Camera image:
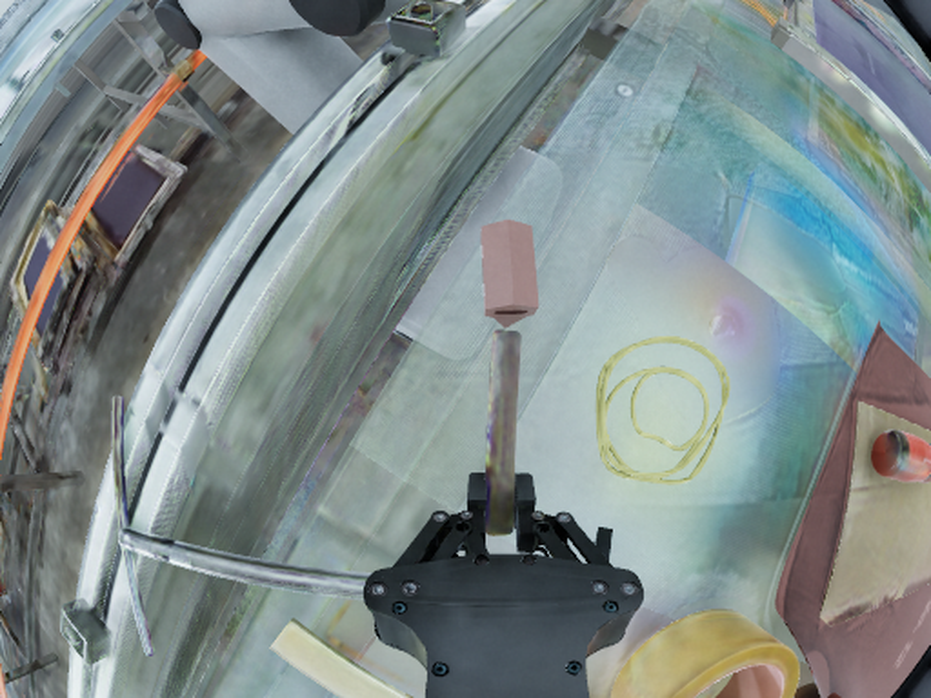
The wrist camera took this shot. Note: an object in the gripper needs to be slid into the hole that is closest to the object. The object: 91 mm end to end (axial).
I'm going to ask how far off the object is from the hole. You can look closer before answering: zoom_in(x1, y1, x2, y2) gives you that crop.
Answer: zoom_in(410, 250, 600, 440)
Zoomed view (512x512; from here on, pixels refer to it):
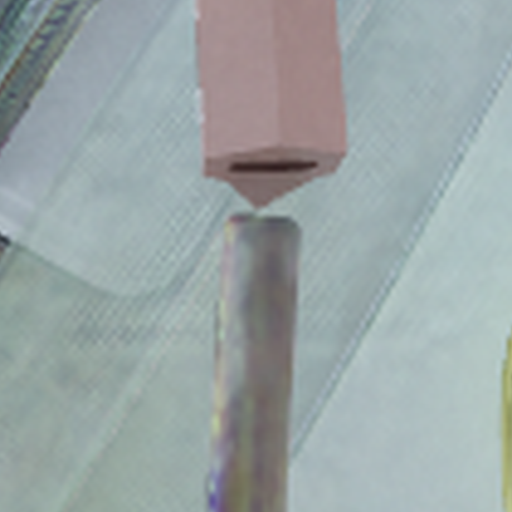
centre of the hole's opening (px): (272,166)
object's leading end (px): (261,216)
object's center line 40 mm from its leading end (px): (253,464)
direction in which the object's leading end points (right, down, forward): [0.04, -0.99, 0.13]
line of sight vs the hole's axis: 75.9°
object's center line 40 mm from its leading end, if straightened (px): (272,464)
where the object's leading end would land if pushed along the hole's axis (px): (259,170)

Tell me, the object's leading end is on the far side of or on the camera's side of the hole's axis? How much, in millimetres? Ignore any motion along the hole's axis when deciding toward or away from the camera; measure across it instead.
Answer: Can't tell exactly from this view: probably between 7.0 mm to the camera's side and 7.0 mm to the far side. I'd look again from closer, or from another side.

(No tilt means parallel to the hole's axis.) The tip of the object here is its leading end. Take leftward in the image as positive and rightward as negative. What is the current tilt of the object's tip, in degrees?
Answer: -4.3°
